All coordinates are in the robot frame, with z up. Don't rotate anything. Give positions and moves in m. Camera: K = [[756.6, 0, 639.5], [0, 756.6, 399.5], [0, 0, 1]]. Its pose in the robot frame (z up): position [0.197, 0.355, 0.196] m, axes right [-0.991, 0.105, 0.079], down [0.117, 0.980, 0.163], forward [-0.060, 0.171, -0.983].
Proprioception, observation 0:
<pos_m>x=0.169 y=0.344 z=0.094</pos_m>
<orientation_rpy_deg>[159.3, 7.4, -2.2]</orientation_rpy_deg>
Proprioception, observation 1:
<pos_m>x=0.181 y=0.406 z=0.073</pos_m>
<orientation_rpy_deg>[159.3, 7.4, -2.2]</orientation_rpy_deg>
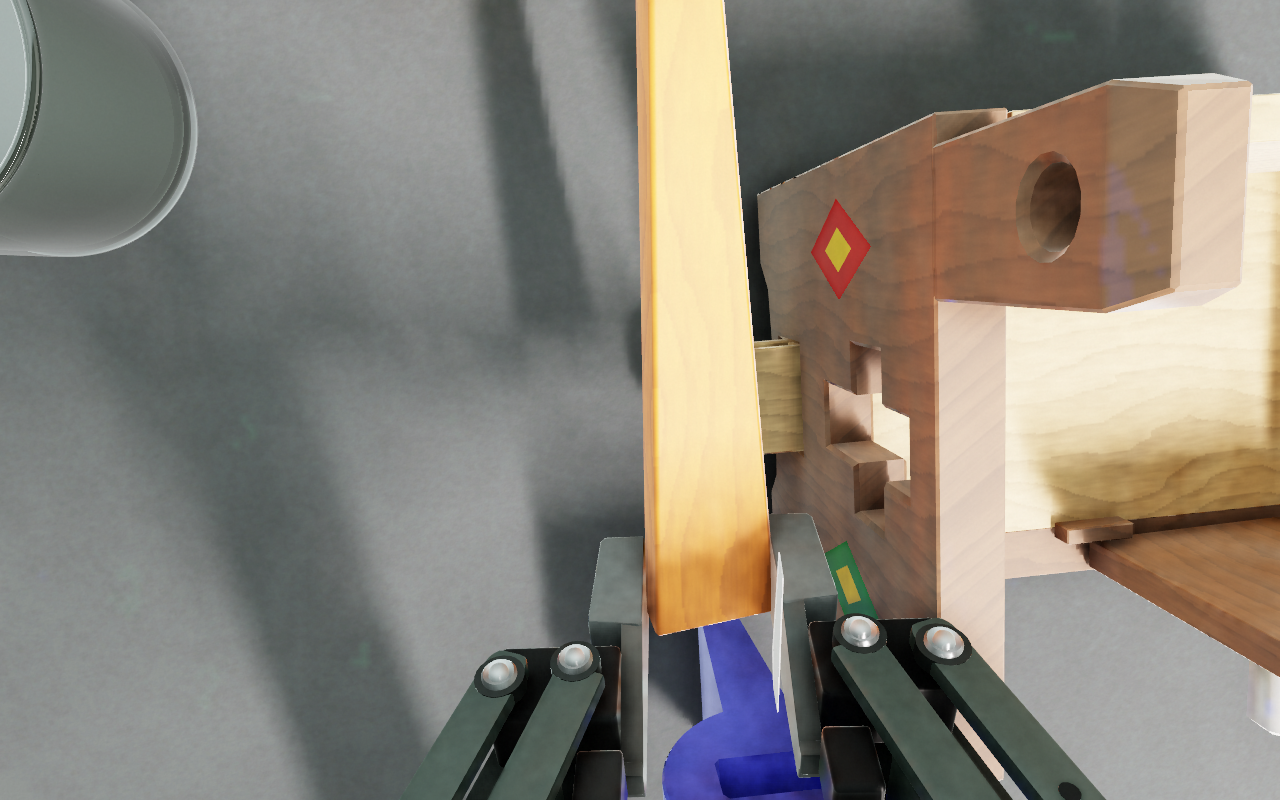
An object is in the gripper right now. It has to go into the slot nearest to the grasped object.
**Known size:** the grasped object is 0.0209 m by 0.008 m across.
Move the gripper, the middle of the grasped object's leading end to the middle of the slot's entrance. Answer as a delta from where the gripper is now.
x=-0.011 y=0.034 z=-0.003
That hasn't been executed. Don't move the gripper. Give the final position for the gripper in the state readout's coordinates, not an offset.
x=0.181 y=0.406 z=0.073
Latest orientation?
[159.3, 7.4, -2.2]
